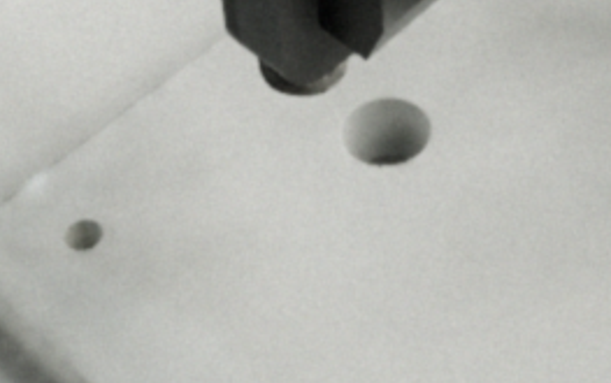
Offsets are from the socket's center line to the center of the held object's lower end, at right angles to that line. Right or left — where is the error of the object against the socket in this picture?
Left
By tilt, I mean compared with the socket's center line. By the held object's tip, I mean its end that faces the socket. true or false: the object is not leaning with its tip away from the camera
false
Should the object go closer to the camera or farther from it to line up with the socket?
Farther
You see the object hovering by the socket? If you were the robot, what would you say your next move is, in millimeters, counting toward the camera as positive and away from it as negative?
-8 mm
